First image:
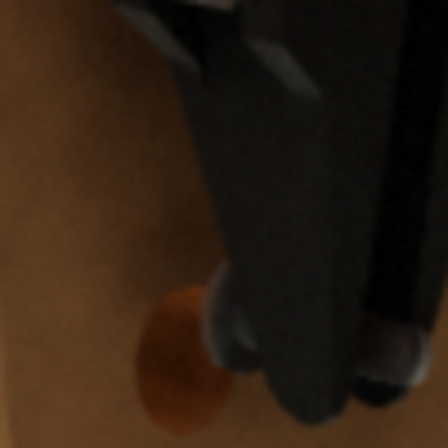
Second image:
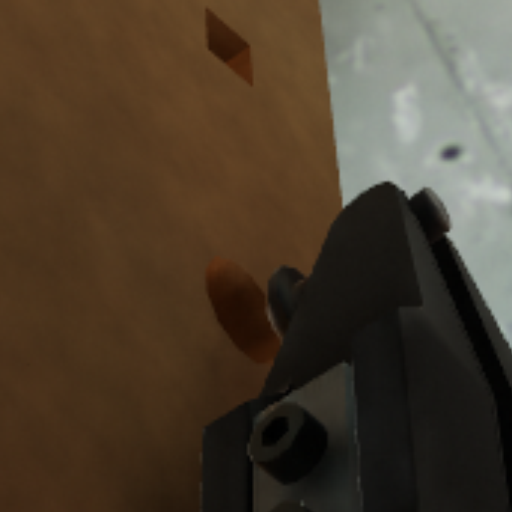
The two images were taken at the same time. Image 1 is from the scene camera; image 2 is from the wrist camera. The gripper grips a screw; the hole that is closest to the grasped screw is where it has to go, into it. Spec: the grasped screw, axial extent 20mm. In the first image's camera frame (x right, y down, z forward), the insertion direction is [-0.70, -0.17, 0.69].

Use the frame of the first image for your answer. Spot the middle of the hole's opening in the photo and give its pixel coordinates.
[187, 360]

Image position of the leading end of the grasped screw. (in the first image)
[227, 310]

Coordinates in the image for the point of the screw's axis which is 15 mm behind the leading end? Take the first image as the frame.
[359, 344]

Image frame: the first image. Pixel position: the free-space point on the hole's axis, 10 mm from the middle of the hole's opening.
[274, 383]

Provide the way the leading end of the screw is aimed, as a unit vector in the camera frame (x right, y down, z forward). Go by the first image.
[-0.70, -0.17, 0.69]

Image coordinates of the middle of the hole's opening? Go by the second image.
[244, 310]

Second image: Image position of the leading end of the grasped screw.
[284, 322]

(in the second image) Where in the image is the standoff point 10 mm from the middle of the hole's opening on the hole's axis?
[321, 259]

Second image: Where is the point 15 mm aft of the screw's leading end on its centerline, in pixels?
[406, 244]

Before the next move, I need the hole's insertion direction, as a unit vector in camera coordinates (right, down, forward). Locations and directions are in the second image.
[-0.77, 0.54, 0.33]

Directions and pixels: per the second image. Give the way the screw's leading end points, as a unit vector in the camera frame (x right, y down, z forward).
[-0.78, 0.53, 0.33]

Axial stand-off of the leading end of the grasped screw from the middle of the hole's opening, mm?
5.1 mm

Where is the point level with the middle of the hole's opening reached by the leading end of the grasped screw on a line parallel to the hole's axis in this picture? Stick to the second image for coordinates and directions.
[245, 348]

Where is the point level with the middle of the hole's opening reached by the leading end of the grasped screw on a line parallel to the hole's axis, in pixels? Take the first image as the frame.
[183, 298]

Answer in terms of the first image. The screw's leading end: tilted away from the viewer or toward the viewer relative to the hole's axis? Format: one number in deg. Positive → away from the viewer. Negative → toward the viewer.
+0.2

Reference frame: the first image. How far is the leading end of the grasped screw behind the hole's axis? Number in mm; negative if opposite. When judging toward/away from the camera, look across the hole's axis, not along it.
-2.3

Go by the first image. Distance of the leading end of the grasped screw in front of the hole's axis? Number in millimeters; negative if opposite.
+2.3

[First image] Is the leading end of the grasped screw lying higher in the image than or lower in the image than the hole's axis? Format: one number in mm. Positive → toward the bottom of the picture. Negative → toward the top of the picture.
-4.7

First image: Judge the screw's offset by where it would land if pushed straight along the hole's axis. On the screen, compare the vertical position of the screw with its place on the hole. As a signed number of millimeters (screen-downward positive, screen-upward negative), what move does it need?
+4.7 mm

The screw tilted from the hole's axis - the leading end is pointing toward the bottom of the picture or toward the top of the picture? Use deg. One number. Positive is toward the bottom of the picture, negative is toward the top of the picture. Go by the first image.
0.0

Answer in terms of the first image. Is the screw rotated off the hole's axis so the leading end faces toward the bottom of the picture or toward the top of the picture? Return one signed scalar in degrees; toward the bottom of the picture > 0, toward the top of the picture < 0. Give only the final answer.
0.0

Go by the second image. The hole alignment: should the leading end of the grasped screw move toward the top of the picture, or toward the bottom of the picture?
Up

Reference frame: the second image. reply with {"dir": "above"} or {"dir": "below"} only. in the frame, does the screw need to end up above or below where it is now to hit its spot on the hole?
{"dir": "above"}
